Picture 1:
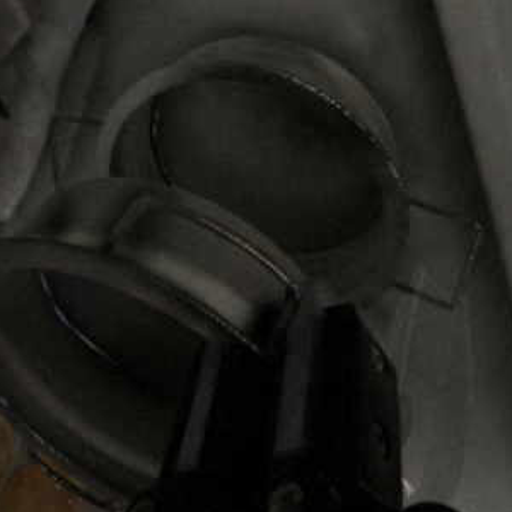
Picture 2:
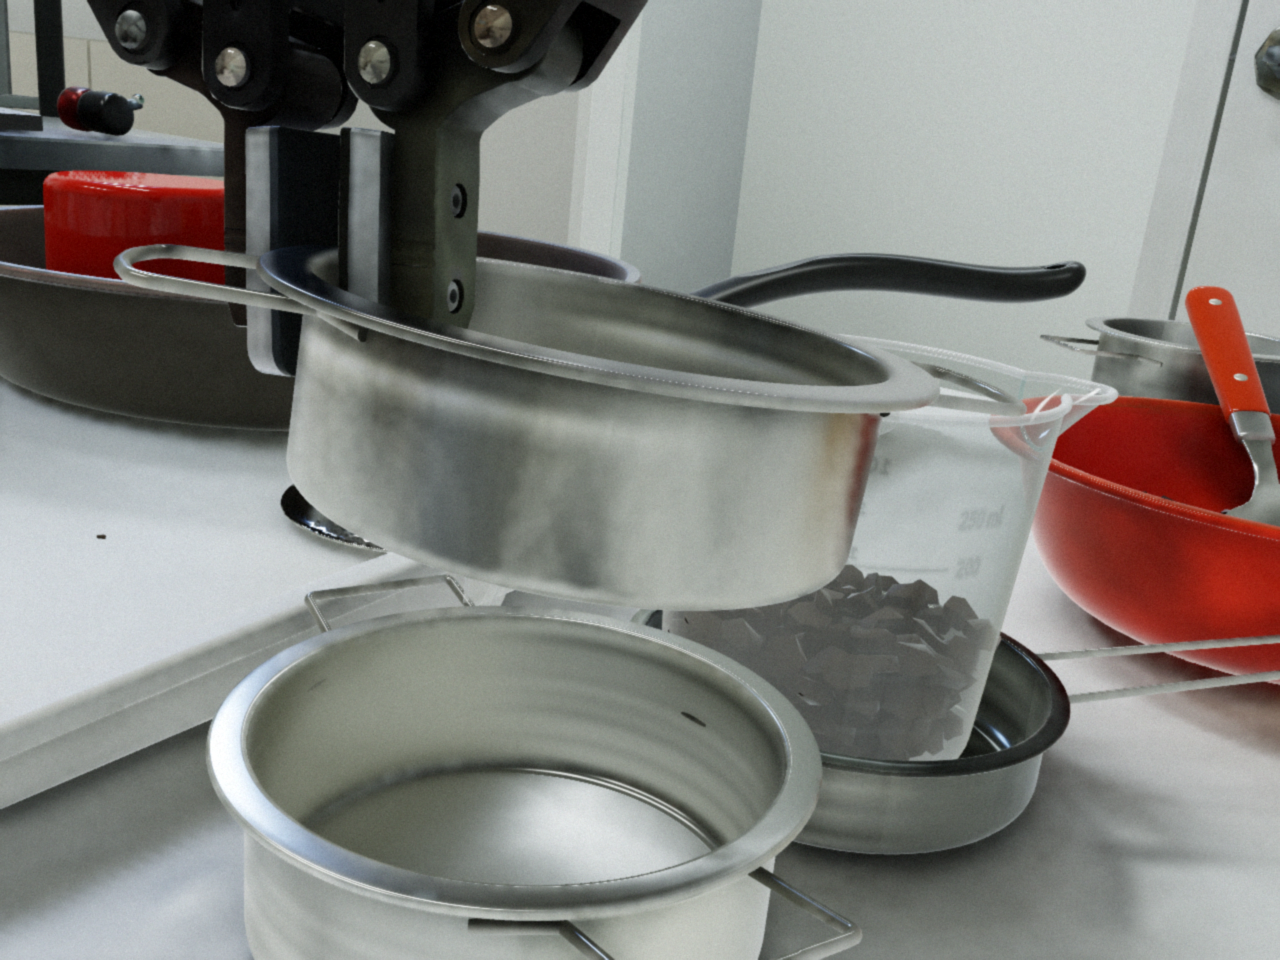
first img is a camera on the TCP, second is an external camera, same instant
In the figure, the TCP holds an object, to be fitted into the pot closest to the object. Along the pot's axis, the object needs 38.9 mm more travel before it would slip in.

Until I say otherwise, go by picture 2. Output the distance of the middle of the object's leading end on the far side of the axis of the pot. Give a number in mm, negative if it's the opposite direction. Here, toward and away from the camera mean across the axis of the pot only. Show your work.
Picture 2: leading end at x=571, y=504, pot at x=523, y=721
Picture 1: leading end at x=173, y=303, pot at x=237, y=209
Let g be the gap along the axis, d the offset away from picture 2's camera, and s the offset to the right in picture 2
s ≈ 4.8 mm
In picture 2 it looks 32.9 mm out along the axis: 0.88 g + 0.47 d - 0.01 s = 32.9
In picture 1 it looks -4.0 mm across the axis (right is positive): 0.97 d - 0.25 s = -4.0
Solving: g = 39.0 mm, d = -2.9 mm
=> -2.9
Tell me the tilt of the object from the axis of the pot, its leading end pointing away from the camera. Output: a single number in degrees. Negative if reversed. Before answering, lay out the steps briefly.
Leading end at x=571, y=504
30 mm back along its center line: x=606, y=312
If it were straight, that would be at x=587, y=310
The difference has a component of 0.7 px away from the camera
At about 1.06 px/mm, that's 0.7 / 1.06 = 0.7 mm
Its tail end leans asin(0.7 / 30) = 1° that way, so its leading end points toward the camera
=> -1
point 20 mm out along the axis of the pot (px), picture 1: x=215, y=252
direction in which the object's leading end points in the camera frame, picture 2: [-0.19, 0.95, 0.26]
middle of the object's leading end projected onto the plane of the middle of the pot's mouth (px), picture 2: x=552, y=731
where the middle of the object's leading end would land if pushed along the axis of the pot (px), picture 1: x=221, y=211
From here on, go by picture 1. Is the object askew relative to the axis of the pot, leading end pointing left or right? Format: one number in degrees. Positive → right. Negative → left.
0
